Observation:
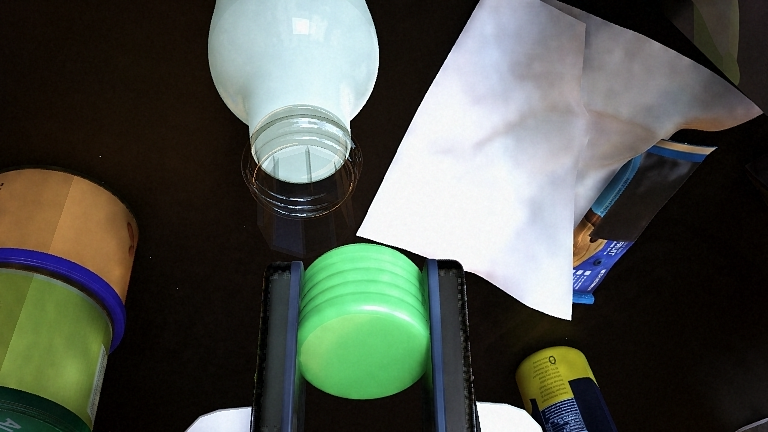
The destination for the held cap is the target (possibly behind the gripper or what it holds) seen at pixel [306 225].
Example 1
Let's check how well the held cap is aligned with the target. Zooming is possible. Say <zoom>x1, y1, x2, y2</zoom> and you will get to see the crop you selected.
<zoom>230, 130, 520, 420</zoom>
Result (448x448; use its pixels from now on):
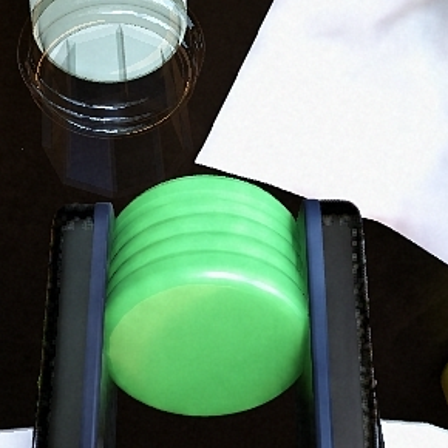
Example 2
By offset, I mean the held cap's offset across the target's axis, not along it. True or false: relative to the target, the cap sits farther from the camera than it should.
True
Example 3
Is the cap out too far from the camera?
Yes
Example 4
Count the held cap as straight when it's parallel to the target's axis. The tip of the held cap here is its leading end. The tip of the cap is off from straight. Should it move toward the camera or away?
toward
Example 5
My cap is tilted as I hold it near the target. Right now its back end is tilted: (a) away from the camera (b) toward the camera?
b
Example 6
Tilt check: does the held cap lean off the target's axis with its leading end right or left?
Right
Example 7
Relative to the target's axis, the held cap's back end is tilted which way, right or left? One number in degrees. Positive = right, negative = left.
-6
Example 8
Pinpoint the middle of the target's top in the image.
(118,147)
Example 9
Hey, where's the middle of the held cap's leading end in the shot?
(205,247)
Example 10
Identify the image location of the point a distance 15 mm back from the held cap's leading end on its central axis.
(205,336)
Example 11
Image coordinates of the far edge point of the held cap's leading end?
(209,315)
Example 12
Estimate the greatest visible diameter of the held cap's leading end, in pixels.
197 px
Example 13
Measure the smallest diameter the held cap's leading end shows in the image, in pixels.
144 px
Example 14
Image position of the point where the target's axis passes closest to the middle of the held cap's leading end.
(124,230)
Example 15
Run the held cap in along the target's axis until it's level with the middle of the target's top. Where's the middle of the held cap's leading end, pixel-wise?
(193,166)
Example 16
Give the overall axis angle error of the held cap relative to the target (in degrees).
10°
